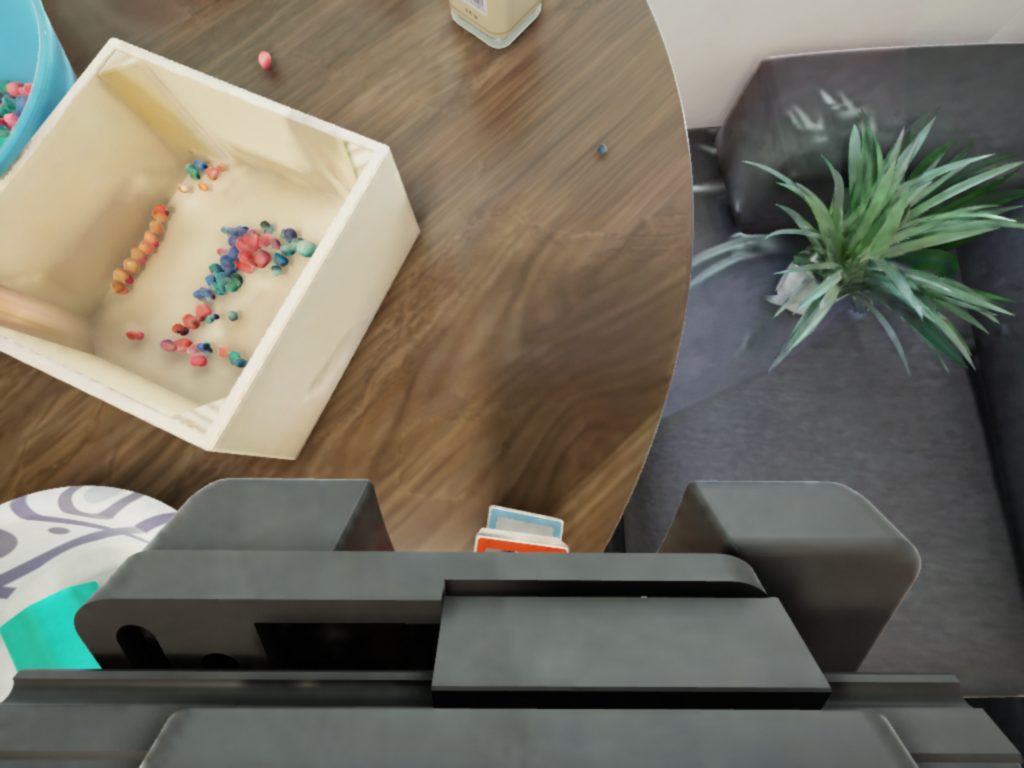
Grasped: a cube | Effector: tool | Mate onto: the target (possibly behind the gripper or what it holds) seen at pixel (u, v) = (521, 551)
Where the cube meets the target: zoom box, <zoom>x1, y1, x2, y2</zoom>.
<zoom>360, 470, 610, 720</zoom>
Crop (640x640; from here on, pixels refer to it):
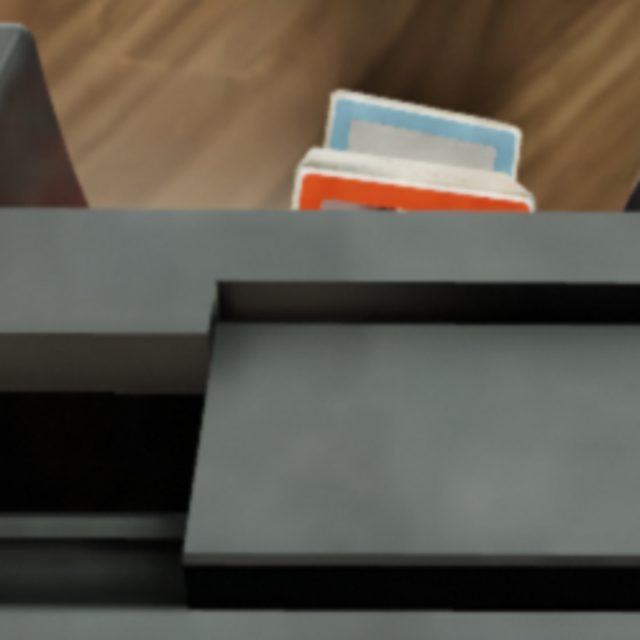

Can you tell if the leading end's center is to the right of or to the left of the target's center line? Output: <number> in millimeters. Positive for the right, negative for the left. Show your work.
Leading end at (397, 267), target at (413, 207)
Gap along the axis ≈ 7.0 mm
Pushed straight on, it lands at (397, 258)
Its miss has a component of 16.8 px to the left
Scale that way ≈ 6.68 px/mm
Offset = 16.8 / 6.68 = 2.5 mm
Answer: -2.5

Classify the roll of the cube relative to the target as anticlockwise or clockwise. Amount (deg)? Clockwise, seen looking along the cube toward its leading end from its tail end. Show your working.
Across its leading end, its midline runs from (294, 254) to (499, 281)
Matched to the target, that would run from (295, 249) to (499, 286)
So it's rolled about 3° anticlockwise
Answer: Anticlockwise, 3°

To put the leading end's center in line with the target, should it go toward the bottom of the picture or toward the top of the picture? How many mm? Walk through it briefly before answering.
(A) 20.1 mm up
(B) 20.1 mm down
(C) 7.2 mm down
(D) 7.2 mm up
Leading end at (397, 267), target at (413, 207)
Gap along the axis ≈ 7.0 mm
Pushed straight on, it lands at (397, 258)
Its miss has a component of 50.8 px toward the bottom of the picture
Scale that way ≈ 7.09 px/mm
Offset = 50.8 / 7.09 = 7.2 mm
Answer: D

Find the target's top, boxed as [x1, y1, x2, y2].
[302, 96, 522, 323]
